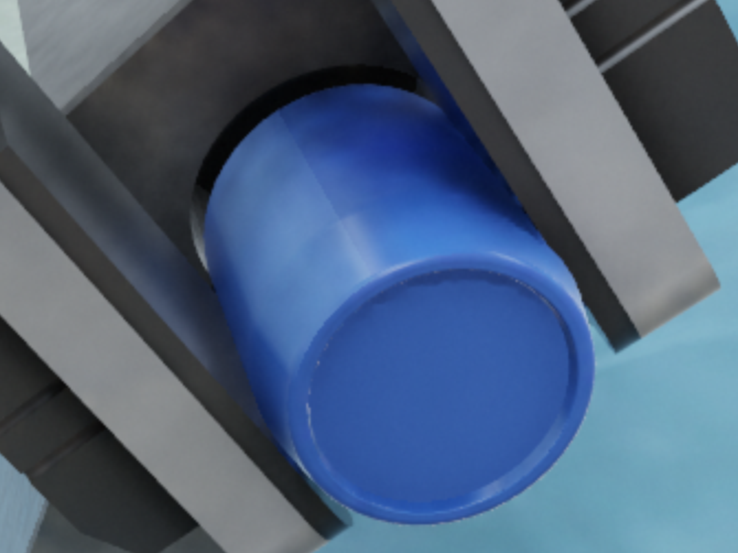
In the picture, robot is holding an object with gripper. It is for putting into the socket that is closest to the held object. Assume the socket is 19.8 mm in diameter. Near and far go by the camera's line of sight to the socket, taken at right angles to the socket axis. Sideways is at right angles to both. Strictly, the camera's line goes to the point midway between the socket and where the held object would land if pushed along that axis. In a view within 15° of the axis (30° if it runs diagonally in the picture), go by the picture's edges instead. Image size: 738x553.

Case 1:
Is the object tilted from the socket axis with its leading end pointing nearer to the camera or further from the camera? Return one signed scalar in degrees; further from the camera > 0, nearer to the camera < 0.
9
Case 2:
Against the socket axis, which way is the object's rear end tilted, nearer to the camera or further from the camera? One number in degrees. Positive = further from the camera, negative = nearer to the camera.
-9
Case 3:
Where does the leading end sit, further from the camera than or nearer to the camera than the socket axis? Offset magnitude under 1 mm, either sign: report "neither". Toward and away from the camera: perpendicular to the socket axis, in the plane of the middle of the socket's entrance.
neither
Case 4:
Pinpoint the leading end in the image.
(342, 222)
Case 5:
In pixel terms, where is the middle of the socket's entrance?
(331, 198)
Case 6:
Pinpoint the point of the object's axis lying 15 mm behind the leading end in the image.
(388, 303)
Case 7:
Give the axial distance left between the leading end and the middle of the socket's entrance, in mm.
4
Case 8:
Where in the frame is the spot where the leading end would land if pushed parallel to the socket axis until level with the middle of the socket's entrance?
(331, 194)
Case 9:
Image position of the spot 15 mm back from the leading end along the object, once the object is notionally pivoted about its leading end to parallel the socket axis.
(390, 338)
